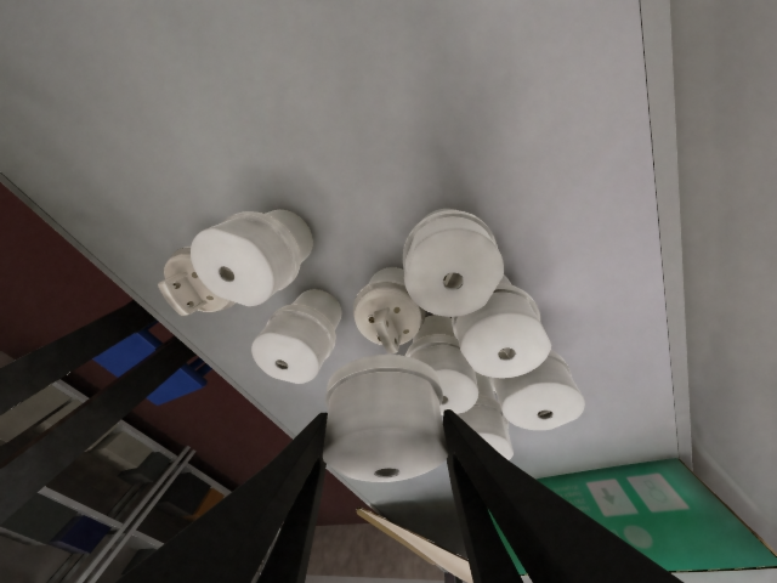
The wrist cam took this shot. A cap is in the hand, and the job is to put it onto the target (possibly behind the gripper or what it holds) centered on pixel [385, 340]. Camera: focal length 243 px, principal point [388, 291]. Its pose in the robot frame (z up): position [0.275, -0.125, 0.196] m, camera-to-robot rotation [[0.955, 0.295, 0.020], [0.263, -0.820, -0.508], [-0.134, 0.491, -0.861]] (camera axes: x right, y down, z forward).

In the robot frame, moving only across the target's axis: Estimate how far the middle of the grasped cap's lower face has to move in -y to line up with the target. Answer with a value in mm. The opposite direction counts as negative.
1.1
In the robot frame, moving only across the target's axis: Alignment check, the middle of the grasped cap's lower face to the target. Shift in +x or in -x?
-x
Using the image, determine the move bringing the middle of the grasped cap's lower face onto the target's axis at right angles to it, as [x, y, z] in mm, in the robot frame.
[-4.0, -1.1, 0.0]
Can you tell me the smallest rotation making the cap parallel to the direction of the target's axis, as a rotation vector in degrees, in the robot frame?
[-4, -12, 0]
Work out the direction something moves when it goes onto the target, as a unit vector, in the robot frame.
[0.00, 0.00, -1.00]
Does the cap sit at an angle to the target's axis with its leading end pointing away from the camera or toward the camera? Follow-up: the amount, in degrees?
Toward, 5 deg
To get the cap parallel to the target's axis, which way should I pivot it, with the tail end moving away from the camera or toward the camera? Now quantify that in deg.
Toward, 5 deg
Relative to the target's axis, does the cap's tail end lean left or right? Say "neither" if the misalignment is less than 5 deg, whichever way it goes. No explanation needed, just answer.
Right
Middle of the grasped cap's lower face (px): [384, 390]
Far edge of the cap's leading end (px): [377, 418]
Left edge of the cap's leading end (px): [327, 388]
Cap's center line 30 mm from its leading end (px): [387, 469]
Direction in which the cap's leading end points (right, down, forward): [-0.05, -0.60, 0.80]
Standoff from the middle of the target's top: 33.0 mm
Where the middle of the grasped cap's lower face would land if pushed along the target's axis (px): [392, 341]
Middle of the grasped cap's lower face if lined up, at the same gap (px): [375, 389]
